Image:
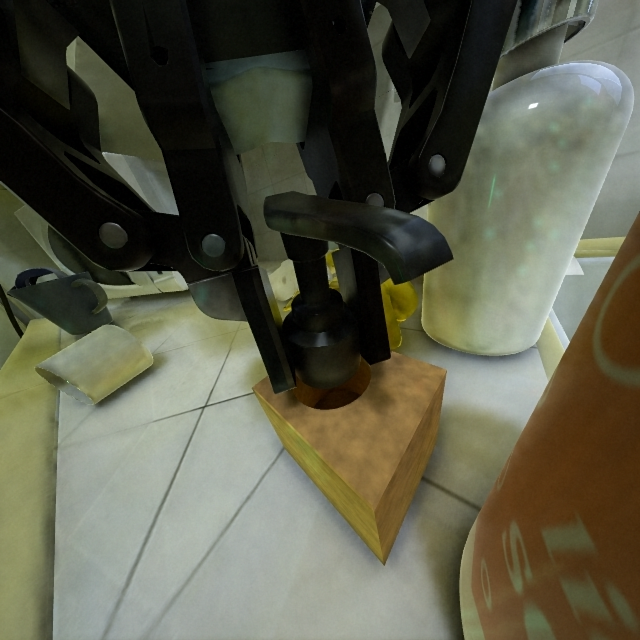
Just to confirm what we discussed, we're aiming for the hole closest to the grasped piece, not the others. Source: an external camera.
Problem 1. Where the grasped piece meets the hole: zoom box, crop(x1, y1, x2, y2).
crop(200, 110, 510, 420)
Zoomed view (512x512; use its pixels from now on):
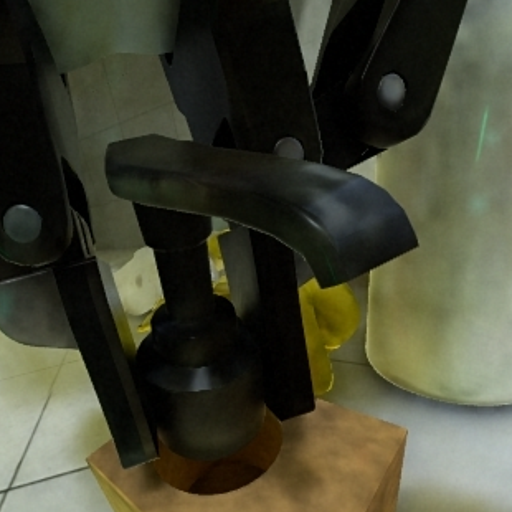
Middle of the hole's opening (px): (215, 435)
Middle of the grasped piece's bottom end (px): (209, 412)
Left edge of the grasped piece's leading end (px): (155, 425)
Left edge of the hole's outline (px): (151, 452)
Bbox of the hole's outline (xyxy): [151, 394, 282, 495]
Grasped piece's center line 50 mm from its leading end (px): (161, 191)
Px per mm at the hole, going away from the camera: 2.9
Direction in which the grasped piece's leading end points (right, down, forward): [0.16, 0.77, 0.61]
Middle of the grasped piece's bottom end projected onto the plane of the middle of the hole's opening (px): (214, 429)
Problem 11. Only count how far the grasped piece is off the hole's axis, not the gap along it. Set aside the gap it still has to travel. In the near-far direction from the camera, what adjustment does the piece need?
Move it nearer the camera.
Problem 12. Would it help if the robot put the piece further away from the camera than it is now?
No
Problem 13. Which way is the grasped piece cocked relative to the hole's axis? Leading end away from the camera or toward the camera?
Away
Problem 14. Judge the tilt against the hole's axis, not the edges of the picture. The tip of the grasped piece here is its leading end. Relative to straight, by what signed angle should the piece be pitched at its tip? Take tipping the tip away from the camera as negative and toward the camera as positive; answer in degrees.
+9.4°
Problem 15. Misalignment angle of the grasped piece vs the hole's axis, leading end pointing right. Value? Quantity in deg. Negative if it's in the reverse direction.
-1.2
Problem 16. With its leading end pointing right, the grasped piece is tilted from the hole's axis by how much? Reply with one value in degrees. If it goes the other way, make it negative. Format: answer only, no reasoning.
-1.2
